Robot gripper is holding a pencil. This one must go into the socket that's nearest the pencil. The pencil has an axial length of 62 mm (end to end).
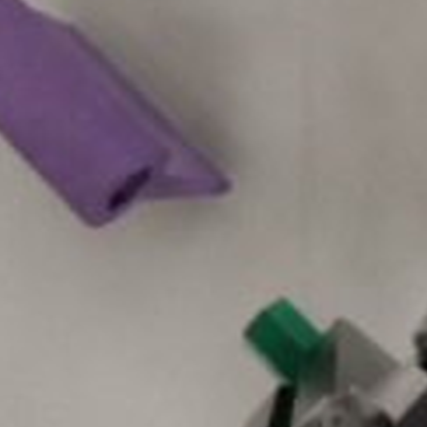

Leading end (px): (261, 318)
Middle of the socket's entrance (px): (130, 188)
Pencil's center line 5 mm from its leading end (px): (288, 346)
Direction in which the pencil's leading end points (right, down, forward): [-0.69, -0.65, 0.31]
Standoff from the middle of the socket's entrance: 27.2 mm
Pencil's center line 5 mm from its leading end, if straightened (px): (288, 346)
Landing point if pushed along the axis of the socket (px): (120, 173)
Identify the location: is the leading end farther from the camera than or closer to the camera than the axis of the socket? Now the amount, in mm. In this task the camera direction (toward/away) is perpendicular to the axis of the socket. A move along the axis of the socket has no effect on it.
8.0 mm closer
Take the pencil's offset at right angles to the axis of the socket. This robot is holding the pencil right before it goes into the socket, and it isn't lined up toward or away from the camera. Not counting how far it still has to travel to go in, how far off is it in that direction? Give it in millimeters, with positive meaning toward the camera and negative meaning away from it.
+8.0 mm
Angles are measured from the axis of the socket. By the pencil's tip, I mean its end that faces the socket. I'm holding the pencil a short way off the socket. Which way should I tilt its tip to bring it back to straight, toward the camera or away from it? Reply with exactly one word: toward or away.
toward
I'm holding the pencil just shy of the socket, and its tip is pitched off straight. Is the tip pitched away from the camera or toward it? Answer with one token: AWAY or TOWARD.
AWAY
